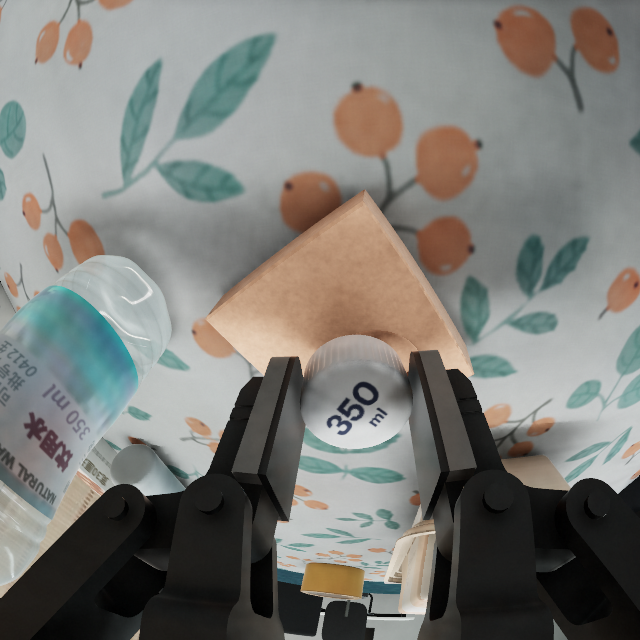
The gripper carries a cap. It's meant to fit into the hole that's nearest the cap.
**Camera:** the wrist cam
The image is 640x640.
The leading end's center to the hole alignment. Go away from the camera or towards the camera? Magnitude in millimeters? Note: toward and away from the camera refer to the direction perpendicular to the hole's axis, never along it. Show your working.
Leading end at (354, 380), hole at (375, 367)
Gap along the axis ≈ 15.9 mm
Pushed straight in, it lands at (358, 345)
Its miss has a component of 20.3 px towards the camera
Scale that way ≈ 2.21 px/mm
Offset = 20.3 / 2.21 = 9.2 mm
Answer: 9.2 mm away
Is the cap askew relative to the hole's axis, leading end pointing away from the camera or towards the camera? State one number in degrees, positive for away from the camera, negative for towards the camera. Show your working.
Leading end at (354, 380)
10 mm back along its center line: (356, 400)
If it were straight, that would be at (351, 406)
The difference has a component of 5.2 px towards the camera
At about 2.39 px/mm, that's 5.2 / 2.39 = 2.2 mm
Its back end leans asin(2.2 / 10) = 13° that way, so its leading end points away from the camera
Answer: 13
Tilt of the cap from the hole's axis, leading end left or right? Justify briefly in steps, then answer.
Leading end at (354, 380)
10 mm back along its center line: (356, 400)
If it were straight, that would be at (351, 406)
The difference has a component of 4.8 px right
At about 3.73 px/mm, that's 4.8 / 3.73 = 1.3 mm
Its back end leans asin(1.3 / 10) = 7° that way, so its leading end points left
Answer: left
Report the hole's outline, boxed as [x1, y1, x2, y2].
[330, 330, 421, 397]
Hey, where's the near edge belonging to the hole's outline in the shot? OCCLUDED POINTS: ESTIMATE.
(379, 330)
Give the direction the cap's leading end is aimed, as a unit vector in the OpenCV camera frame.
[0.04, -0.38, 0.93]
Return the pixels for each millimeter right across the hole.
2.9
